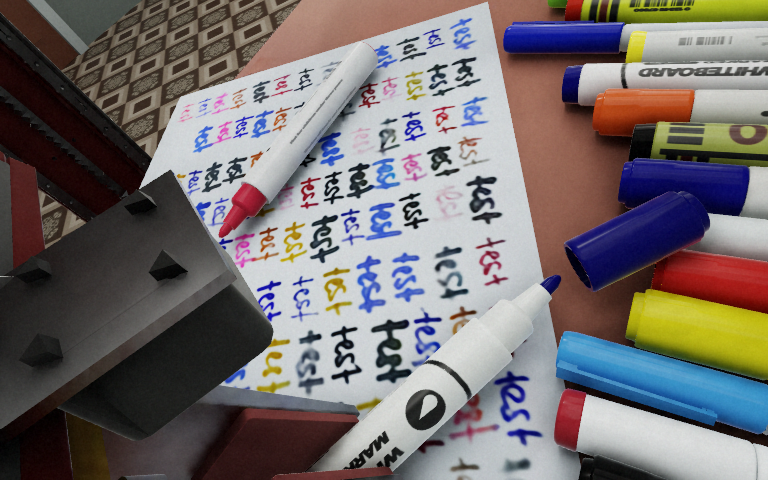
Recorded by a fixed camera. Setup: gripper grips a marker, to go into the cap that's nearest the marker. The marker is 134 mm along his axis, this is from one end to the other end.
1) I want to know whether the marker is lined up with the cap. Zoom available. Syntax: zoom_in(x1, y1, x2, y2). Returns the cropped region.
zoom_in(420, 150, 610, 340)
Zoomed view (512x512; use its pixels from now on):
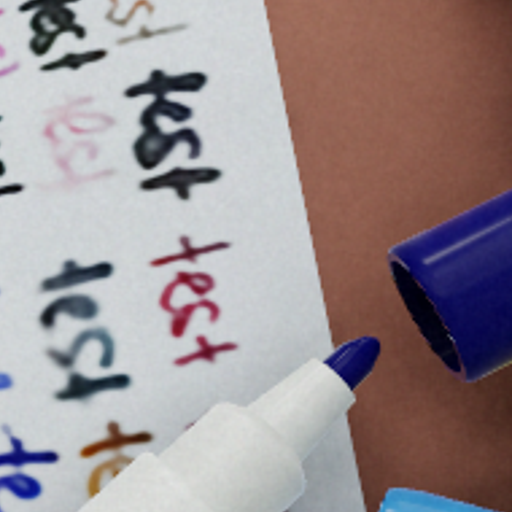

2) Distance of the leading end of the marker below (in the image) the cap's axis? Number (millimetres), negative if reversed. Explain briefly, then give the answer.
Leading end at [378, 338], cap at [425, 316]
Gap along the axis ≈ 5.3 mm
Pushed straight in, it lands at [424, 315]
Its miss has a component of 0.9 px toward the top of the picture
Scale that way ≈ 9.57 px/mm
Offset = 0.9 / 9.57 = 0.1 mm
=> -0.1

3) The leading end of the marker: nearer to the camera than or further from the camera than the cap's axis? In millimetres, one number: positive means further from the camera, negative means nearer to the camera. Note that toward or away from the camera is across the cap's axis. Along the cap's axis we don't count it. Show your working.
Leading end at [378, 338], cap at [425, 316]
Gap along the axis ≈ 5.3 mm
Pushed straight in, it lands at [424, 315]
Its miss has a component of 0.2 px further from the camera
Scale that way ≈ 1.67 px/mm
Offset = 0.2 / 1.67 = 0.1 mm
=> 0.1

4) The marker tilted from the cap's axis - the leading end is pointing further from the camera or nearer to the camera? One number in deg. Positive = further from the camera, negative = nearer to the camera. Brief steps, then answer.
If it were straight, the marker would be seen about 82° from end-on
It's seen about 74° from end-on
Its back end leans 82 - 74 = 8° nearer to the camera, so its leading end points further from the camera
=> 8

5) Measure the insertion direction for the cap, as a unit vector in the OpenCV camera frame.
[0.87, -0.46, -0.16]

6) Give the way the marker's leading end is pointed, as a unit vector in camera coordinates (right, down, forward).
[0.75, -0.66, 0.06]
